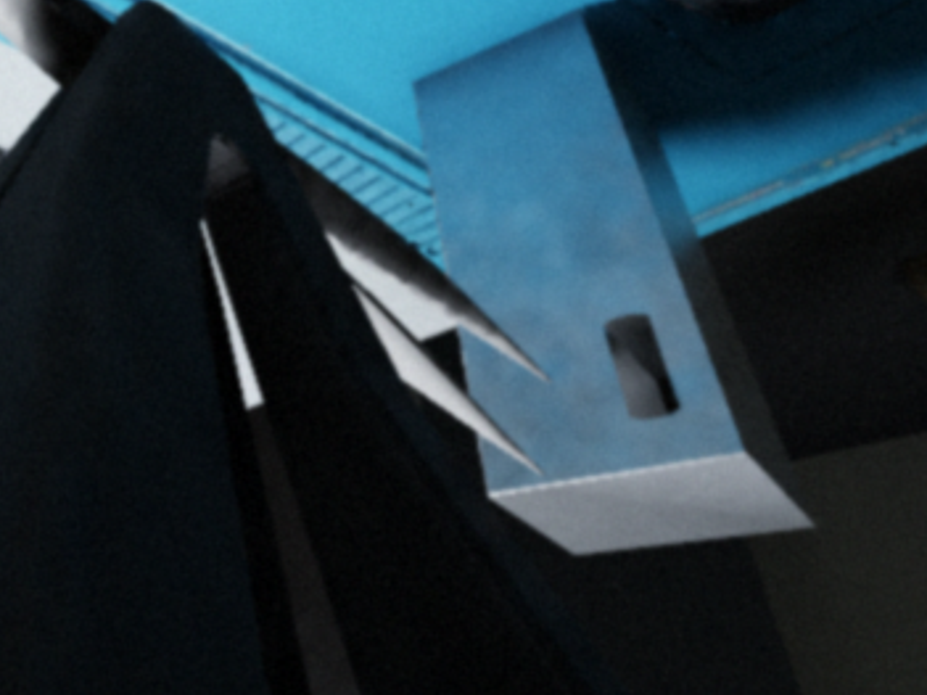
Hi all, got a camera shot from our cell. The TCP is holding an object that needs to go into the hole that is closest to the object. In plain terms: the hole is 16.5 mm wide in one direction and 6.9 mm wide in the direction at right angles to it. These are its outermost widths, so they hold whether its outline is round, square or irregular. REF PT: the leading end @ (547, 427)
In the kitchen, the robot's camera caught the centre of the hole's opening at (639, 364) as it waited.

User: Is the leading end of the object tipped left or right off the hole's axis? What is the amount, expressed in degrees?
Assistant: 0°
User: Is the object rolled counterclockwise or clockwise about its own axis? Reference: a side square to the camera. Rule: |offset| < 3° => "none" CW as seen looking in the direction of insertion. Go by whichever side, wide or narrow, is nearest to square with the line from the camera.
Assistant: Counterclockwise
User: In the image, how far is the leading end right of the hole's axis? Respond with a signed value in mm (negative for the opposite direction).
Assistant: -12.8
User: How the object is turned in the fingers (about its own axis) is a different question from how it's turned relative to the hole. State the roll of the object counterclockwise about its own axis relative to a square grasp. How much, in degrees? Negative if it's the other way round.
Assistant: -21
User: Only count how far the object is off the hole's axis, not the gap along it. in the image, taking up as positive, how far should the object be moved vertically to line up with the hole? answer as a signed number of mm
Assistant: +10.1 mm
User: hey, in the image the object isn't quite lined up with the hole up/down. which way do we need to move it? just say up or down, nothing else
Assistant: up
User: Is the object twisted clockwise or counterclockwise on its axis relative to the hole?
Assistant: Clockwise
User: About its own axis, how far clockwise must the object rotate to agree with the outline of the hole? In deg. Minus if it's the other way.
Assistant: -17
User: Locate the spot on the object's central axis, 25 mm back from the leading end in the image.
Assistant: (466, 362)
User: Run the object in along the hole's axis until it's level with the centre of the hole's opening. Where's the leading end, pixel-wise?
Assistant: (581, 454)
